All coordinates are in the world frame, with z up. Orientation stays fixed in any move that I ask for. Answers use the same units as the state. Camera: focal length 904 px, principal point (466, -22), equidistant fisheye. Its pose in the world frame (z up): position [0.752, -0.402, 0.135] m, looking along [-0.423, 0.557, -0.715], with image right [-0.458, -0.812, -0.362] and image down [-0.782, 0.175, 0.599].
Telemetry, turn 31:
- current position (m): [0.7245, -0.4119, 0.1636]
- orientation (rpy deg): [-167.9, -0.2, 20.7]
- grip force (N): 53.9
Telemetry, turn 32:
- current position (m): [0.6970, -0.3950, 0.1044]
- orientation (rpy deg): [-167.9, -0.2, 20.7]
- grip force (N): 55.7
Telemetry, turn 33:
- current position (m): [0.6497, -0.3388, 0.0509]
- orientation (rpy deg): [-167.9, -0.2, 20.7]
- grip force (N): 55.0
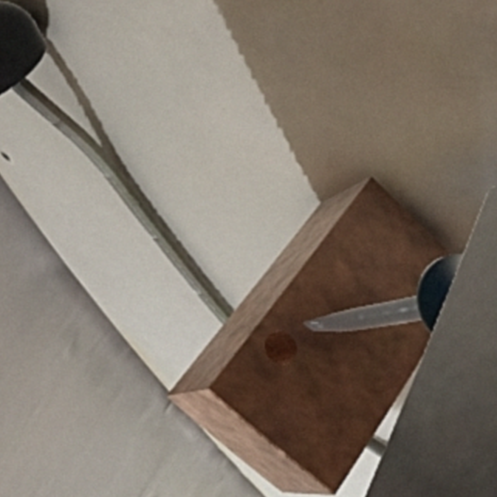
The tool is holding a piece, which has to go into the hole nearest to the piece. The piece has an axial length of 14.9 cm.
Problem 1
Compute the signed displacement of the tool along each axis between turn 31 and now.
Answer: [-0.0748, 0.0731, -0.1127]
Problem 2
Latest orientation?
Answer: [-167.9, -0.2, 20.7]
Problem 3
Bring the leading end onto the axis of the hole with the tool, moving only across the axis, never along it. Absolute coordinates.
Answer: [0.6529, -0.3376, 0.0598]
